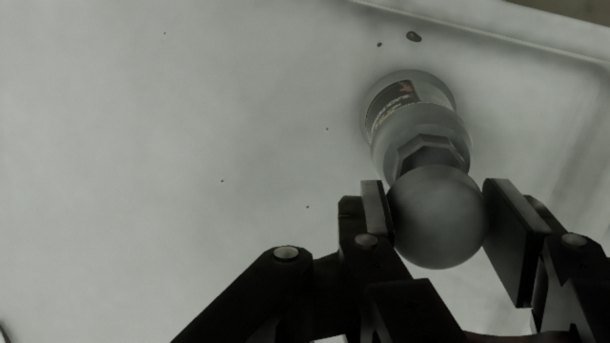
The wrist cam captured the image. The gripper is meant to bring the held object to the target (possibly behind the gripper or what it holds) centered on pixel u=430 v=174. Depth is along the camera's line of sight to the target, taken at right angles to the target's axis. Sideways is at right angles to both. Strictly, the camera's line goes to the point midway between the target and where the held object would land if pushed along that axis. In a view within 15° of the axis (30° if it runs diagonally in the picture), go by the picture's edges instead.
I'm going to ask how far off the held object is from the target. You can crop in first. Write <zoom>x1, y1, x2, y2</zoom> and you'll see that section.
<zoom>320, 70, 530, 280</zoom>
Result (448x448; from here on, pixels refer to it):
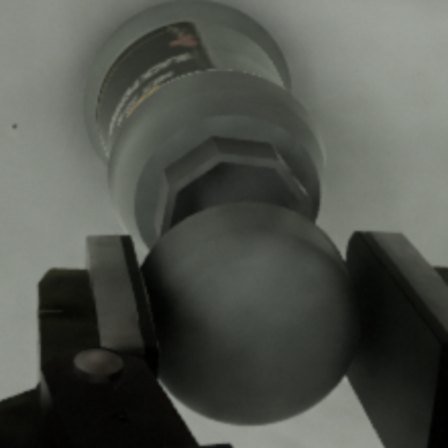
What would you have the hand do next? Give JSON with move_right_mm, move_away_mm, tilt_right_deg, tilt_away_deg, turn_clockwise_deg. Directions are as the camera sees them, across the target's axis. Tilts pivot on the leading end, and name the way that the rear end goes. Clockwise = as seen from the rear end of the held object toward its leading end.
{"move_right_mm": 3.6, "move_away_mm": -0.4, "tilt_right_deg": -3, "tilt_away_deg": 4, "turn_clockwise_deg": 0}
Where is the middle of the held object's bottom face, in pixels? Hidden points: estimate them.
(240, 305)
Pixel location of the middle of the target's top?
(235, 223)
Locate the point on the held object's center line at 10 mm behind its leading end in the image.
(254, 334)
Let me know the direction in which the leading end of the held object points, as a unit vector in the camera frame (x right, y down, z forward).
[0.04, -0.32, 0.95]
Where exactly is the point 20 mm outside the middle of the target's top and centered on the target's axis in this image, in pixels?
(256, 276)
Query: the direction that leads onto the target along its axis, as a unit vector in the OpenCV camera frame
[0.05, -0.39, 0.92]
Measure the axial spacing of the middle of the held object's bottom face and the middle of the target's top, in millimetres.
25.7
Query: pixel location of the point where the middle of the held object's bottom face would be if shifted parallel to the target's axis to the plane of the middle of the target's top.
(214, 232)
